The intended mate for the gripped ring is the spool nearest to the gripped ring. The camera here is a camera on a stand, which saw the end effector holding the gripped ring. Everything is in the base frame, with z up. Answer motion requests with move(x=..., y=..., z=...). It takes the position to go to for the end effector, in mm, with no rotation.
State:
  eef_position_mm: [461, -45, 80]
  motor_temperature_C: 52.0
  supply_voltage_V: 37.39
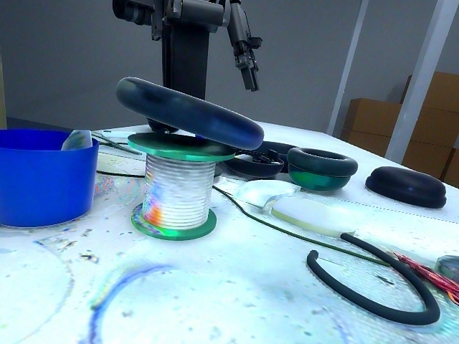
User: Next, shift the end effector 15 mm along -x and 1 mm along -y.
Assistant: move(x=446, y=-46, z=80)
